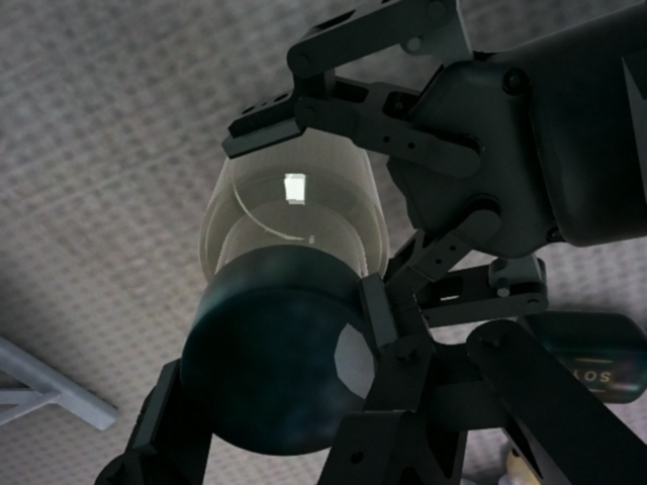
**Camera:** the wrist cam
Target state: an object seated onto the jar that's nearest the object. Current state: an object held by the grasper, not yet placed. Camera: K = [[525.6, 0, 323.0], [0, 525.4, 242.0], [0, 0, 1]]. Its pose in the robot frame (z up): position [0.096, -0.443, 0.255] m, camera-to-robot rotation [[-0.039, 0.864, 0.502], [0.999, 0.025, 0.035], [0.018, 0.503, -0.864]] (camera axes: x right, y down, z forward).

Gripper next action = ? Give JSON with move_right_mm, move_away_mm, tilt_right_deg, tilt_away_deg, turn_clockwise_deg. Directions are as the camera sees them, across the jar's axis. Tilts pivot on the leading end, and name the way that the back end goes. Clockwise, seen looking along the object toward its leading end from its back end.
{"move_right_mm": 0.9, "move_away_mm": -3.4, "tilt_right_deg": -1, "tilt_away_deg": 7, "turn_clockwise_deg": 0}
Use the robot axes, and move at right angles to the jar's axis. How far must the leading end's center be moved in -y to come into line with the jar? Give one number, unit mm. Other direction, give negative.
-1.0
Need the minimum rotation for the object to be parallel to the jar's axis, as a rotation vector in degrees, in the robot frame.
[1, 7, 0]
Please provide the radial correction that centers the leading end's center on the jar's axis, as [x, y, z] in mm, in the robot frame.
[-3.4, 1.0, 0.0]
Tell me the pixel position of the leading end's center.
x=287, y=325
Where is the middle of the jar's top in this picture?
x=291, y=306
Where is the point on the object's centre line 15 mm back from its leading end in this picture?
x=286, y=352
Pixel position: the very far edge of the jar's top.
x=287, y=367
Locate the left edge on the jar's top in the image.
x=208, y=302
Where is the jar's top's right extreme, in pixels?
x=372, y=311
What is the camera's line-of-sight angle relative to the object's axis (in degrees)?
33
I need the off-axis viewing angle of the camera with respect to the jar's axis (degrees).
37
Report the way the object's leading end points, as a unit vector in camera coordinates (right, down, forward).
[-0.04, -0.40, 0.92]
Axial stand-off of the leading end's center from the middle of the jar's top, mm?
6.0 mm
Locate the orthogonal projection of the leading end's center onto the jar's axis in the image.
x=290, y=317
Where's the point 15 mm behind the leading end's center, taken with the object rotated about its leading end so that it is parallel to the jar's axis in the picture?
x=285, y=356
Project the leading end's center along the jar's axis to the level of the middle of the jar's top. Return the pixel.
x=288, y=314
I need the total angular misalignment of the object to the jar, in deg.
7
